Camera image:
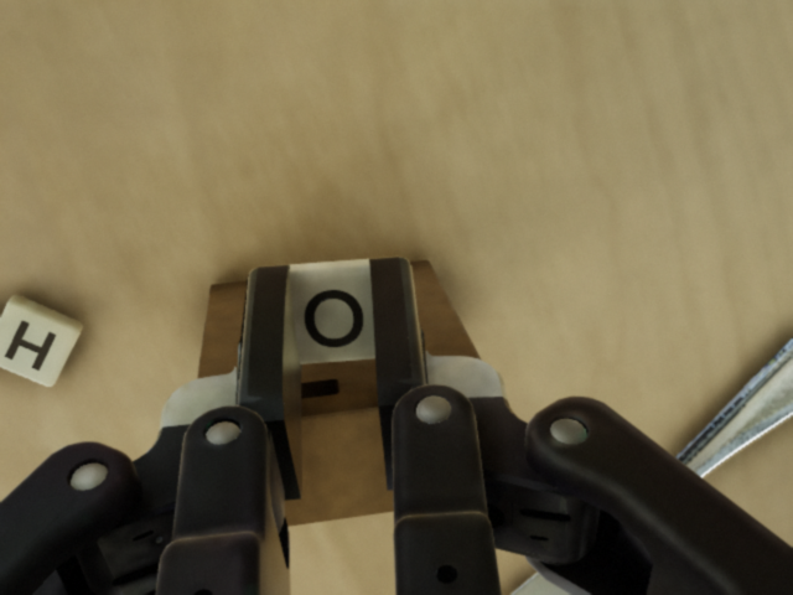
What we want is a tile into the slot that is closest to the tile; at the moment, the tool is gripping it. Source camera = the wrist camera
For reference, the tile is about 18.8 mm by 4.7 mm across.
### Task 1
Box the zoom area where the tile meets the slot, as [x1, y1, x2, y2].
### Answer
[120, 130, 490, 500]
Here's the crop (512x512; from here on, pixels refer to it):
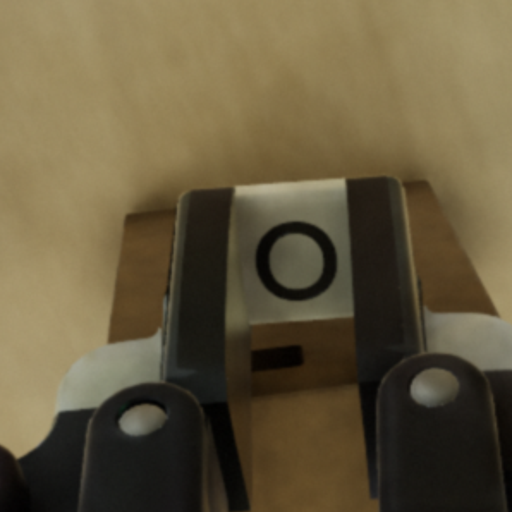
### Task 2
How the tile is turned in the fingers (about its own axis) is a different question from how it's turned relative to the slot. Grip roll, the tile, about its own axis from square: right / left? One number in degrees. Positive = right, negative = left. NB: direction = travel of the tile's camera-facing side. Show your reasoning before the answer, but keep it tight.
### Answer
Across its leading end, its midline runs from (233, 320) to (370, 310)
Square in the fingers, that would run from (233, 321) to (370, 310)
So it's rolled about 1° left
Answer: -1
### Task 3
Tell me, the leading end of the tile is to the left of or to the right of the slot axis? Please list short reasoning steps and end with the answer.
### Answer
Leading end at (302, 315), slot at (230, 363)
Gap along the axis ≈ 7.0 mm
Pushed straight in, it lands at (306, 361)
Its miss has a component of 76.4 px right
Scale that way ≈ 7.19 px/mm
Offset = 76.4 / 7.19 = 10.6 mm
Answer: Right
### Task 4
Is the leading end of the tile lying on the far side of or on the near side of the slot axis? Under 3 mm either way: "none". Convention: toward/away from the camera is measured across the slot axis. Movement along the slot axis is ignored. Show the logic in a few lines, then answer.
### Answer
Leading end at (302, 315), slot at (230, 363)
Gap along the axis ≈ 7.0 mm
Pushed straight in, it lands at (306, 361)
Its miss has a component of 6.9 px to the near side
Scale that way ≈ 3.28 px/mm
Offset = 6.9 / 3.28 = 2.1 mm
Answer: none
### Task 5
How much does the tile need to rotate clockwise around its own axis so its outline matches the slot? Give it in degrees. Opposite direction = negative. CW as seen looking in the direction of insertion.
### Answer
-6
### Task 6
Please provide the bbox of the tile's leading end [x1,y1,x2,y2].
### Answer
[232, 303, 370, 328]
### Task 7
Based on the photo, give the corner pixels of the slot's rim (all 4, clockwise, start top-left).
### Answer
(156, 362), (301, 344), (305, 365), (155, 384)
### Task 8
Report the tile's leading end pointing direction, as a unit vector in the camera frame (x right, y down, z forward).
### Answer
[0.07, 0.93, 0.36]
